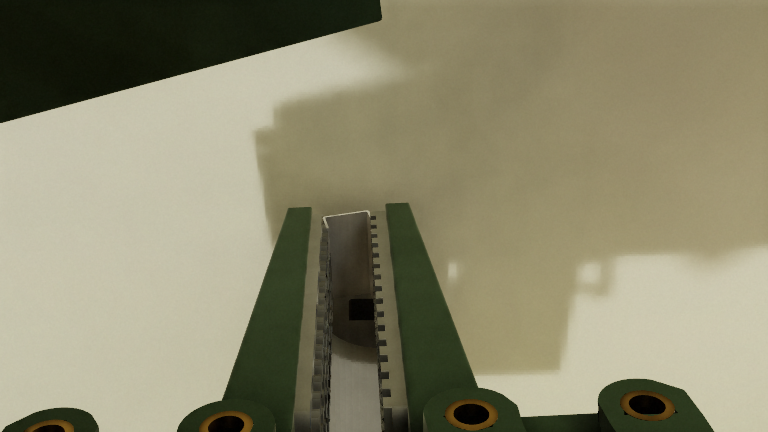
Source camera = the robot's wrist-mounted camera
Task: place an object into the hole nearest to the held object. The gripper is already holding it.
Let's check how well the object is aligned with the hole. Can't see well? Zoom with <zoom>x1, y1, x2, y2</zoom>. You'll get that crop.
<zoom>270, 200, 440, 370</zoom>
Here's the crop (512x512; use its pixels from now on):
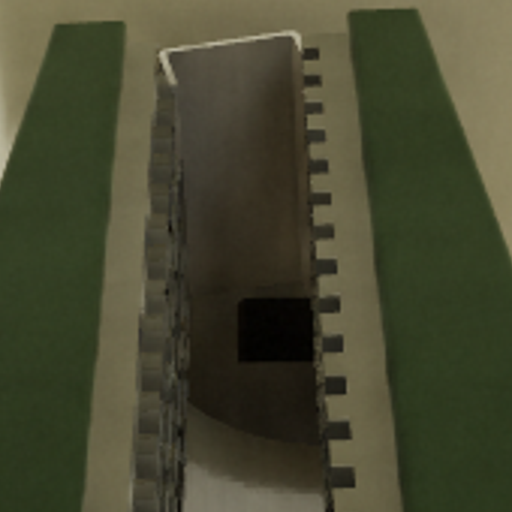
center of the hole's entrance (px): [322, 328]
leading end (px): [248, 305]
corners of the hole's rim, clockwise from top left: [237, 297], [403, 295], [409, 360], [237, 363]
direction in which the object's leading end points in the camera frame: [0.03, 0.87, 0.50]
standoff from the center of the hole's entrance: 2 mm
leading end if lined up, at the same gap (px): [322, 309]
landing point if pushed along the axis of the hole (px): [248, 325]

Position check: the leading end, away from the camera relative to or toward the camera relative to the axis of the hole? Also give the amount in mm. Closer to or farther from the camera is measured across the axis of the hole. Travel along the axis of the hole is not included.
0 mm

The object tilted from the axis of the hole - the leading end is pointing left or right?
right

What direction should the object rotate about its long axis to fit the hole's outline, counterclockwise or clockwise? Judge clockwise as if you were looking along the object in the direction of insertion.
clockwise

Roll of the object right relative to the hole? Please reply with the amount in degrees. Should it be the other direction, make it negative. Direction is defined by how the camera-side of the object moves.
12

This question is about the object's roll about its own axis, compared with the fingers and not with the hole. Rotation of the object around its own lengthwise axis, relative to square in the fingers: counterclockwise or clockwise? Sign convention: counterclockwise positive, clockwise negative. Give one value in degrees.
11

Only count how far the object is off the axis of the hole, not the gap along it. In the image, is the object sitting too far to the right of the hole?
No

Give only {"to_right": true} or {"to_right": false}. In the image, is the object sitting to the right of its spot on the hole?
{"to_right": false}

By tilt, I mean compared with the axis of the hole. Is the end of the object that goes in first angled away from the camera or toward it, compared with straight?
toward

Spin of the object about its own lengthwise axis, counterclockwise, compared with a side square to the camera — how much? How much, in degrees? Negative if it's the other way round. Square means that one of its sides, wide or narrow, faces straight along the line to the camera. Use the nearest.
10
